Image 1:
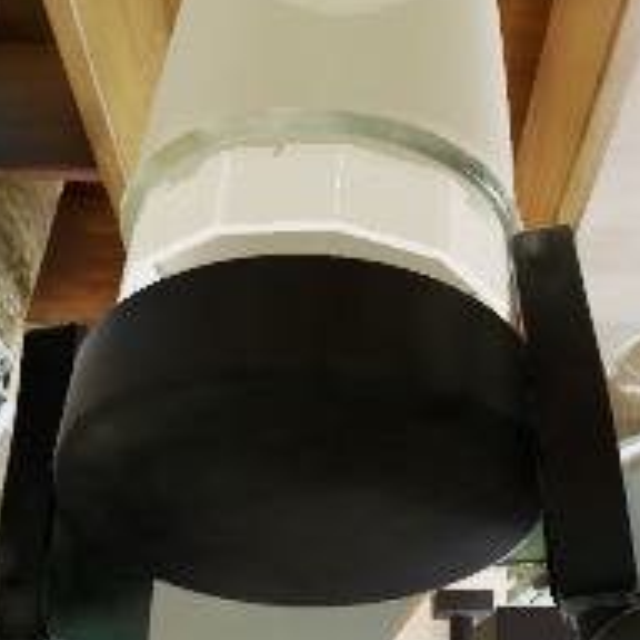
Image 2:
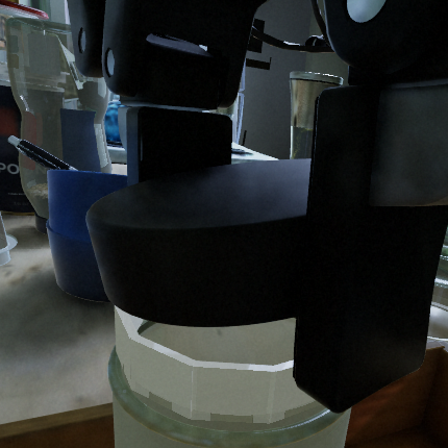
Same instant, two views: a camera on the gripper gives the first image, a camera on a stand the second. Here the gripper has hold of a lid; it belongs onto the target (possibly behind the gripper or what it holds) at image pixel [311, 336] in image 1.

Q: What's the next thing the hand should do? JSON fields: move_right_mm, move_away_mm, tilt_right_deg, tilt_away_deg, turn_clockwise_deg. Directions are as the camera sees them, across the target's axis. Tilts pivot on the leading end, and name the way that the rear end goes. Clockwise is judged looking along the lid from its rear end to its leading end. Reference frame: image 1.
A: {"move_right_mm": 0.0, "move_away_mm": -1.0, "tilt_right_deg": -2, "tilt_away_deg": 12, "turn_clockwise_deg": 0}
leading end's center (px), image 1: (305, 413)
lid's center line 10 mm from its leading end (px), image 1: (302, 493)
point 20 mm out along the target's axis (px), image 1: (298, 508)
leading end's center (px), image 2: (253, 254)
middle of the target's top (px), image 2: (244, 298)
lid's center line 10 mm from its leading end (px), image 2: (246, 201)
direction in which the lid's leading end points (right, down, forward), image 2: [0.08, 0.92, 0.38]
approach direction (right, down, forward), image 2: [-0.12, 0.94, 0.33]
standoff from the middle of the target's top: 8.9 mm
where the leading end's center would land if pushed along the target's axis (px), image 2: (249, 298)
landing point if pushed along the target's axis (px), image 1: (311, 340)
